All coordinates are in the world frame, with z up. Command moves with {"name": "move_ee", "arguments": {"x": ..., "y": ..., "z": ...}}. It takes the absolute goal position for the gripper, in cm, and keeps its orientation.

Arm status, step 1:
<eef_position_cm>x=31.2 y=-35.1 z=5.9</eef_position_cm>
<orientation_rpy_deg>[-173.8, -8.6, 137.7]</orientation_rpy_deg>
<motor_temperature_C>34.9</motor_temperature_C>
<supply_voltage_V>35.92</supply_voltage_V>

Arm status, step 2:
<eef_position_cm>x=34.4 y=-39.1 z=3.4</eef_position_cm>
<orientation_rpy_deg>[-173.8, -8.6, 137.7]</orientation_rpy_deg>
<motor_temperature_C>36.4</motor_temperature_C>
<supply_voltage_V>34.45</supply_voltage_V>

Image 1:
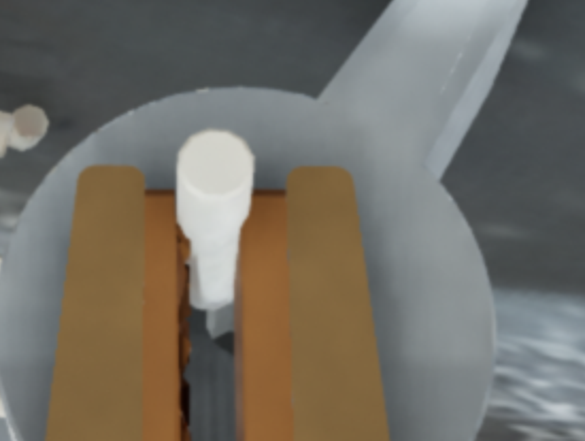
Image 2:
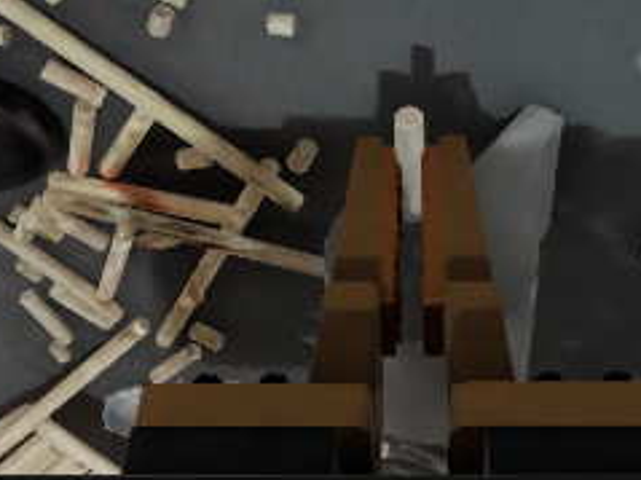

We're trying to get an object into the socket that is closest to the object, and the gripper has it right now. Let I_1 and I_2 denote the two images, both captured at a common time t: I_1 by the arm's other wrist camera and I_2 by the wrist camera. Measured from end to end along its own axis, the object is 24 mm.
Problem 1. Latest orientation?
[-173.8, -8.6, 137.7]
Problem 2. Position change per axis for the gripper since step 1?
x=3.2 y=-4.0 z=-2.5
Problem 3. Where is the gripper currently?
x=34.4 y=-39.1 z=3.4
